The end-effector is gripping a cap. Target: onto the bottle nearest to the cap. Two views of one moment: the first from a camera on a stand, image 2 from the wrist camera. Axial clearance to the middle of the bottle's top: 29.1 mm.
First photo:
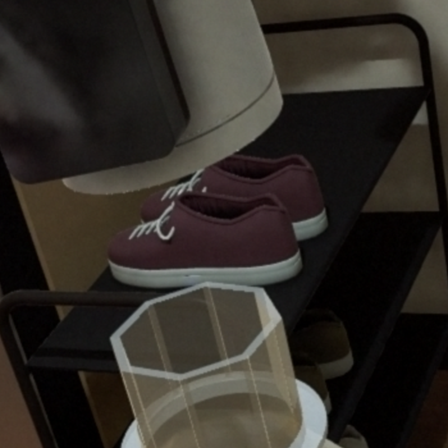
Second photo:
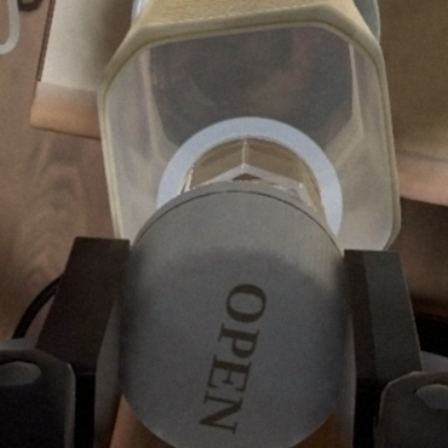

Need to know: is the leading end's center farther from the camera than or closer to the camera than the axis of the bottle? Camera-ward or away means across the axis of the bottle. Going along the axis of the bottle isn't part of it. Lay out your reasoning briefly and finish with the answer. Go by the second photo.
The second photo: leading end at (235, 284), bottle at (248, 242)
The first photo: leading end at (171, 137), bottle at (194, 327)
Let g be the gap along the axis, d the offset away from the second photo's camera, and s the offset to the right in the second photo
s ≈ -1.7 mm
In the second photo it looks 5.8 mm out along the axis: 0.31 g + 0.95 d + 0.01 s = 5.8
In the first photo it looks 25.1 mm out along the axis: 0.86 g + 0.19 d - 0.48 s = 25.1
Solving: g = 29.0 mm, d = -3.3 mm
=> closer
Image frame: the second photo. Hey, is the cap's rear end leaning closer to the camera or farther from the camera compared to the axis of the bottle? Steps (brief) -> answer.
Leading end at (235, 284)
20 mm back along its center line: (232, 355)
If it were straight, that would be at (232, 340)
The difference has a component of 15.3 px farther from the camera
At about 7.81 px/mm, that's 15.3 / 7.81 = 2.0 mm
Its rear end leans asin(2.0 / 20) = 6° that way, so its leading end points closer to the camera
=> farther
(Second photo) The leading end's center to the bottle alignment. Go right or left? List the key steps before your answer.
Leading end at (235, 284), bottle at (248, 242)
Gap along the axis ≈ 29.1 mm
Pushed straight on, it lands at (238, 222)
Its miss has a component of 10.5 px left
Scale that way ≈ 6.2 px/mm
Offset = 10.5 / 6.2 = 1.7 mm
=> right
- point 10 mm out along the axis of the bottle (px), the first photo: (178, 269)
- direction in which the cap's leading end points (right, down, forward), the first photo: [0.32, 0.80, 0.51]
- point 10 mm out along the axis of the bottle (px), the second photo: (248, 262)
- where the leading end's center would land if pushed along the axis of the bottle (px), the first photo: (217, 320)
